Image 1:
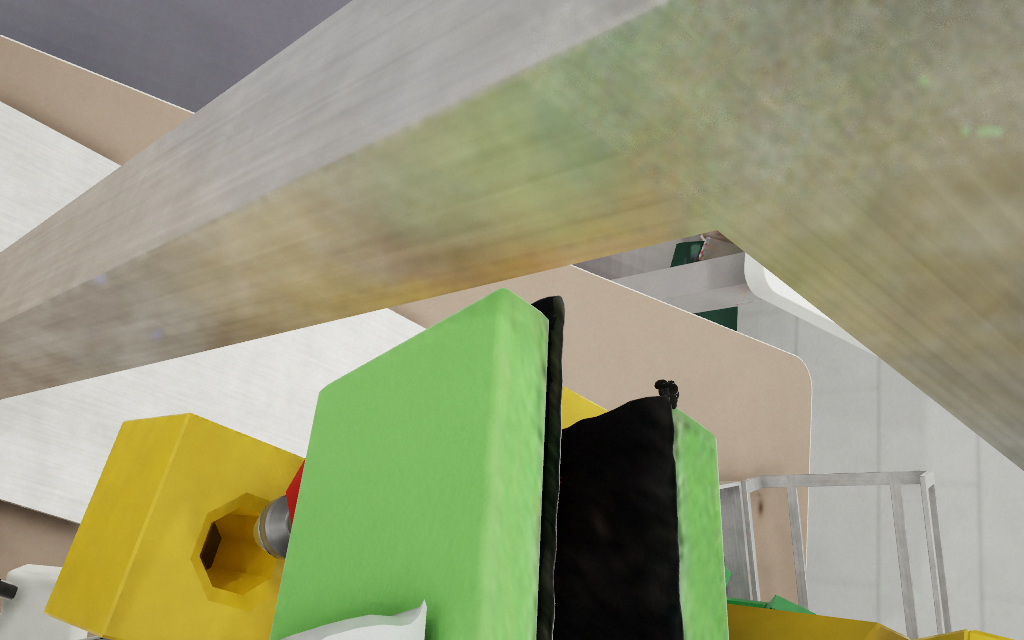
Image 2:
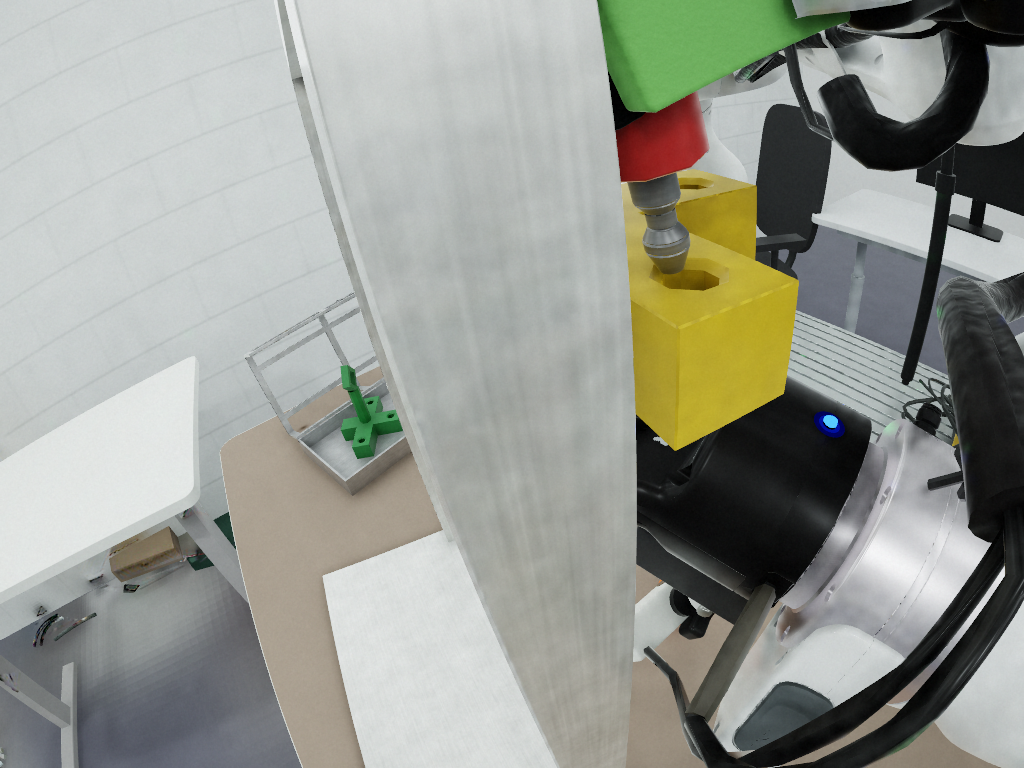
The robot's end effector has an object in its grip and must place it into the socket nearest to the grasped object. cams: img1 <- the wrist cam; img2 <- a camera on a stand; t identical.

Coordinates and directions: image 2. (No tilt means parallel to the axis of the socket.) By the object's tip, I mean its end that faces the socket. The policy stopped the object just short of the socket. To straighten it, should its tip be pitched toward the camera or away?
Its tip should be pitched toward the camera.

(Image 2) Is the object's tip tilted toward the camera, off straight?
No.

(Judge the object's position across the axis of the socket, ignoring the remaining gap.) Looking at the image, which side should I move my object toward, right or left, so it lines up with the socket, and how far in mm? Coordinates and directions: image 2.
Right, 2.7 mm

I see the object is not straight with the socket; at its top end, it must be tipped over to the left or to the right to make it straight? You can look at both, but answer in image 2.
It must be tipped to the right.
